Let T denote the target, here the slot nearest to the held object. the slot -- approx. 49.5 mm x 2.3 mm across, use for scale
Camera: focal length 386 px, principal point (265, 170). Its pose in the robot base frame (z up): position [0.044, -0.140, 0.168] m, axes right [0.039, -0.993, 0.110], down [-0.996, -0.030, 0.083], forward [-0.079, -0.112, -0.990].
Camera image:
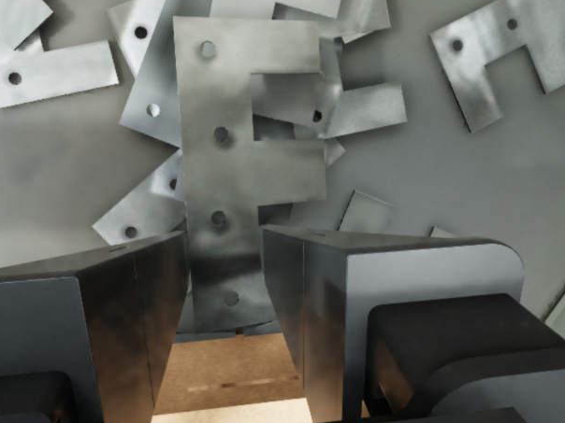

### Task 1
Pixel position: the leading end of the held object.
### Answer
(266, 321)
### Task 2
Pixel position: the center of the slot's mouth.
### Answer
(256, 382)
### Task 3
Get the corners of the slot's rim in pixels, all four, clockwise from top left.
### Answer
(187, 387), (322, 372), (324, 376), (187, 391)
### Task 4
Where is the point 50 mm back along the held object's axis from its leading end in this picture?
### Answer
(257, 176)
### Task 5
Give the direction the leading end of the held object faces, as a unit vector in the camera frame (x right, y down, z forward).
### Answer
[0.06, 1.00, 0.05]
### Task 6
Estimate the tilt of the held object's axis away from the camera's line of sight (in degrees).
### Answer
66°
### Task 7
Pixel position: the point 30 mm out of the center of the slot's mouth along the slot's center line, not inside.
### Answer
(252, 302)
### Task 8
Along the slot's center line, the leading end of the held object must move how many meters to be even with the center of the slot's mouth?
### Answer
0.025 m
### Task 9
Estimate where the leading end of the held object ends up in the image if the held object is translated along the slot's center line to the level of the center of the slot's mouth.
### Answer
(269, 390)
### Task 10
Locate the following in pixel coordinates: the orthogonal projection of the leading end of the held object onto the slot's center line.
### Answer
(253, 315)
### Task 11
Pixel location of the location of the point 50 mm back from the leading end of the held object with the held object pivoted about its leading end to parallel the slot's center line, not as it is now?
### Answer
(259, 176)
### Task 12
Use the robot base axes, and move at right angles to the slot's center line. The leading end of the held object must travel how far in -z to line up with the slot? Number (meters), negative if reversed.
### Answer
+0.005
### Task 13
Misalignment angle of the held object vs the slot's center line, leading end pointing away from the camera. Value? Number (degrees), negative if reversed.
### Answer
-2
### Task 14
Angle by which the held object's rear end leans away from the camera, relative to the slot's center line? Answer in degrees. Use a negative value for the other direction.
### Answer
+2
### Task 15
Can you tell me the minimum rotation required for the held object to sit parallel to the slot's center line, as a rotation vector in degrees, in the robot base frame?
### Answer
[0, -2, 0]
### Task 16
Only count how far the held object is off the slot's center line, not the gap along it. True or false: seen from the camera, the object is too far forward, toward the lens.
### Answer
True
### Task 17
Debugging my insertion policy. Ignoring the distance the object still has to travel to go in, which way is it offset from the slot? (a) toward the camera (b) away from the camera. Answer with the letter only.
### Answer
a
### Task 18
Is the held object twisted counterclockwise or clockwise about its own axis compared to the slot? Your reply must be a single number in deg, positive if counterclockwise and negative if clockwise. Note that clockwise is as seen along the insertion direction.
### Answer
+9
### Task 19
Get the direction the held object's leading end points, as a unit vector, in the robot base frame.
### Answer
[-1.00, -0.09, 0.04]
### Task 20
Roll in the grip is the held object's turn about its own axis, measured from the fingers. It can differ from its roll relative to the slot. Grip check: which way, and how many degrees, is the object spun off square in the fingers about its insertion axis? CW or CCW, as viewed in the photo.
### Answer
CCW 9°
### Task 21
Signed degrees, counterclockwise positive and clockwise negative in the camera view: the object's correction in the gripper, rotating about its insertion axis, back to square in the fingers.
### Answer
-9°
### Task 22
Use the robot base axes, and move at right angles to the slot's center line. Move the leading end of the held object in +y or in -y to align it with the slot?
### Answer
+y
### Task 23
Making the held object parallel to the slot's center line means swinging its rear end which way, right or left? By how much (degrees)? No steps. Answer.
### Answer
0°
